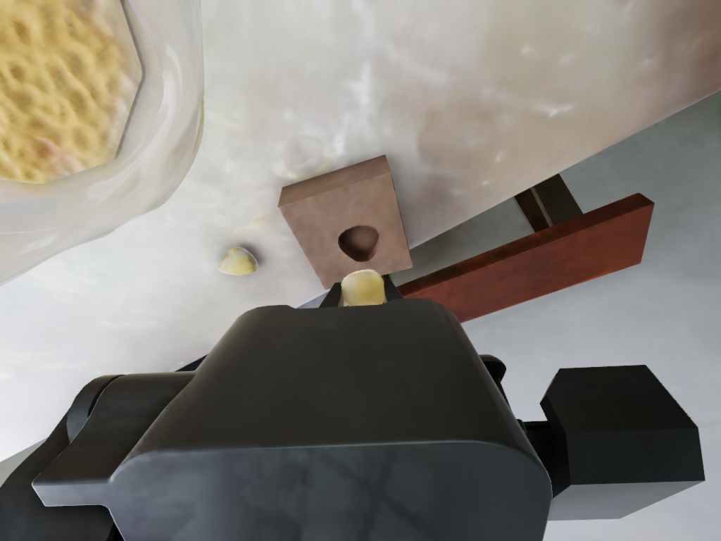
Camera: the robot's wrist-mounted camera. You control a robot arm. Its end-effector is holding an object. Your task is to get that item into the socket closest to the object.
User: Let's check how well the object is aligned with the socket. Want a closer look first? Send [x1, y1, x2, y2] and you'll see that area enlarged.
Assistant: [280, 210, 420, 350]
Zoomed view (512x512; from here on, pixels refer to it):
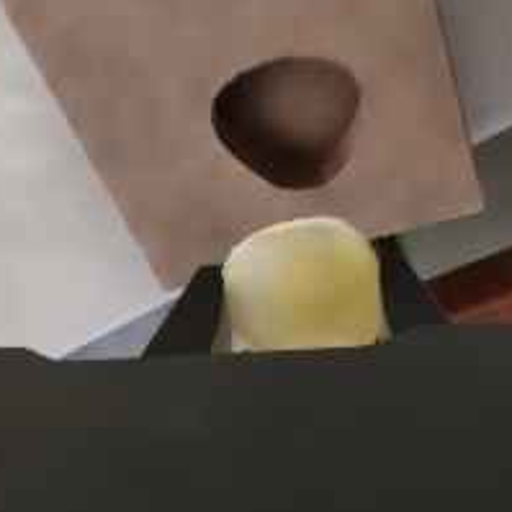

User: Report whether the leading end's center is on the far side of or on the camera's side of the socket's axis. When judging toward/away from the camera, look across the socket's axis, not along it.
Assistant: far side

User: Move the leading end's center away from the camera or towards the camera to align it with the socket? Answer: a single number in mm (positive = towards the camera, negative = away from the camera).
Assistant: 5.2

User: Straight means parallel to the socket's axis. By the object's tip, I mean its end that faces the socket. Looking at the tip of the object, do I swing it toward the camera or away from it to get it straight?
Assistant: Toward

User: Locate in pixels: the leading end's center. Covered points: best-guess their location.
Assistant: (309, 283)

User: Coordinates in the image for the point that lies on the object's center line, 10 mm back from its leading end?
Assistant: (311, 321)

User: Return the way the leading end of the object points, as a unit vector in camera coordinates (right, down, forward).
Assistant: [-0.01, -0.52, 0.85]

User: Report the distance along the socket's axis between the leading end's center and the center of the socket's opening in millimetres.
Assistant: 32.7 mm

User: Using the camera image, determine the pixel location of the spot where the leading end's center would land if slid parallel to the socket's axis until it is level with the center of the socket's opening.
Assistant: (294, 149)

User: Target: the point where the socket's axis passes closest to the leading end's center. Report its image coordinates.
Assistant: (310, 260)

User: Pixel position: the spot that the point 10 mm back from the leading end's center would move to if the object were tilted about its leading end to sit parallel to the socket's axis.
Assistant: (315, 331)

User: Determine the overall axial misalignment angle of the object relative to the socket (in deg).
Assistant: 13
